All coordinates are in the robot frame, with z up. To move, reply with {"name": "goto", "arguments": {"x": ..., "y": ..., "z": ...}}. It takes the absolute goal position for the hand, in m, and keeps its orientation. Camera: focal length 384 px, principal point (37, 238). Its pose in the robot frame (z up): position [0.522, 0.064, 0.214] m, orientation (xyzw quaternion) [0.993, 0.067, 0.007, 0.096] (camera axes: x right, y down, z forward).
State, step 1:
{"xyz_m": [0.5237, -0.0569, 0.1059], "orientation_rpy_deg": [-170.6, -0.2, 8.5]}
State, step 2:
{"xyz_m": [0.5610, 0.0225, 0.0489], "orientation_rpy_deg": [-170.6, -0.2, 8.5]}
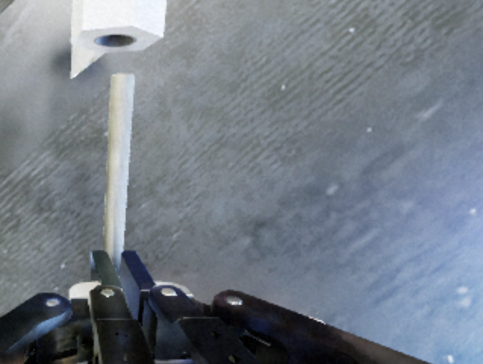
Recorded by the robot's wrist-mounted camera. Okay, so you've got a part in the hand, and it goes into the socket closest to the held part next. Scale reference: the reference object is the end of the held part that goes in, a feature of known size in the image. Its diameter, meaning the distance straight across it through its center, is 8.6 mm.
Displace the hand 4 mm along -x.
{"name": "goto", "arguments": {"x": 0.5570, "y": 0.0225, "z": 0.0489}}

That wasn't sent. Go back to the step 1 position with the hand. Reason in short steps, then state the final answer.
Now at [0.5610, 0.0225, 0.0489]
Move by [-0.0373, -0.0794, 0.0570]
x: 0.5610 - 0.0373 = 0.5237
y: 0.0225 - 0.0794 = -0.0569
z: 0.0489 + 0.0570 = 0.1059
Final answer: {"name": "goto", "arguments": {"x": 0.5237, "y": -0.0569, "z": 0.1059}}
